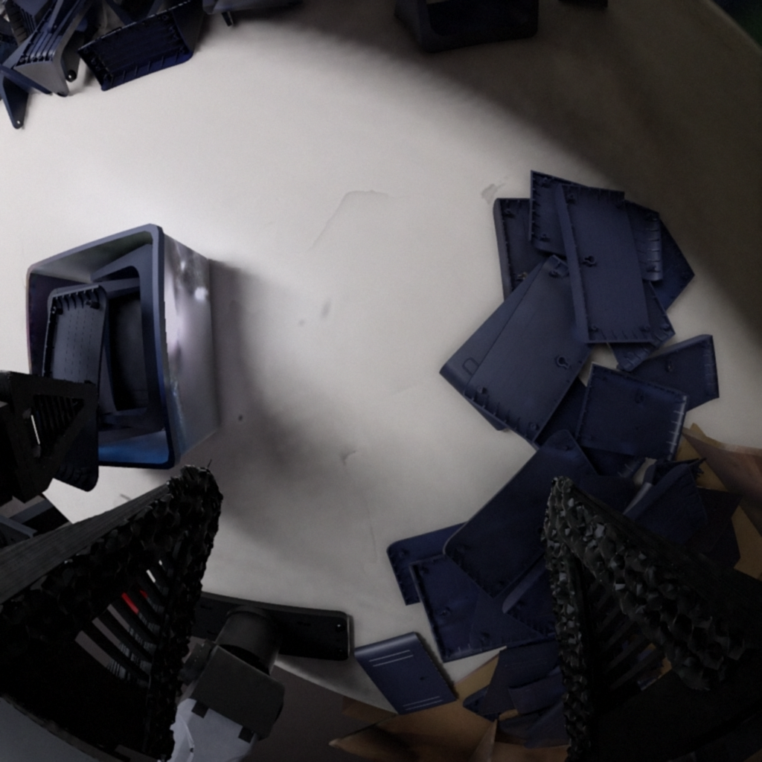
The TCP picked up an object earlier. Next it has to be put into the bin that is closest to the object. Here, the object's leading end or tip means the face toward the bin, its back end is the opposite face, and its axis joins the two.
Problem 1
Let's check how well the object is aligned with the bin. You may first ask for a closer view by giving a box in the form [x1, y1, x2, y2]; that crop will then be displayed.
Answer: [0, 150, 450, 600]
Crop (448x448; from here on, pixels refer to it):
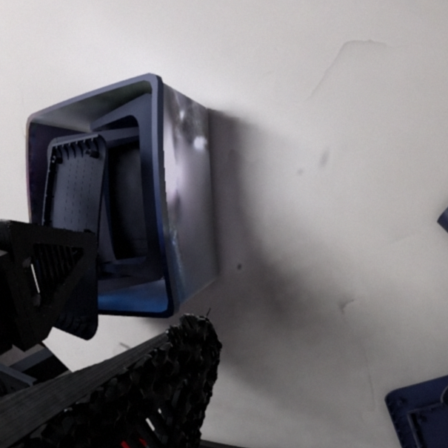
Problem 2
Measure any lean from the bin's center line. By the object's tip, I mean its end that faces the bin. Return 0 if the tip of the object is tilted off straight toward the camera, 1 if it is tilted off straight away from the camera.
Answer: 0
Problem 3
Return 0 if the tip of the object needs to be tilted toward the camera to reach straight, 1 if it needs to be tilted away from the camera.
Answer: 1
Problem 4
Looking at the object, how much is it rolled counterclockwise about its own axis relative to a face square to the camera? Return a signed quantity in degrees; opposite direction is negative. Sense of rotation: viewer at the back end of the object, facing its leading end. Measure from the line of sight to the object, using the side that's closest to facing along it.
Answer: -1
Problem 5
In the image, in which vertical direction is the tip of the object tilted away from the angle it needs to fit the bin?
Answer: Down
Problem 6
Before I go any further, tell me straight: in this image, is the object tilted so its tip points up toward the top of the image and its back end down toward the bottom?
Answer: No
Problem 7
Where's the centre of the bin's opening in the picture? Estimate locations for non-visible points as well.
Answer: (83, 204)
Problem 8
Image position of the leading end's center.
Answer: (72, 235)
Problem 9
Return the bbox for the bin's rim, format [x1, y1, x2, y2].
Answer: [29, 77, 171, 312]
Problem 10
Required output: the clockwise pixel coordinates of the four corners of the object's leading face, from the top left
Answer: (58, 156), (109, 148), (99, 328), (49, 310)
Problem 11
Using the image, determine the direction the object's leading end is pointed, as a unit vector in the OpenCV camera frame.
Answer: [0.19, 0.06, 0.98]
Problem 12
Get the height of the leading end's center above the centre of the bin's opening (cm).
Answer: 1.5 cm
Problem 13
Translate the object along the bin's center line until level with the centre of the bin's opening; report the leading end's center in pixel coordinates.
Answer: (85, 233)
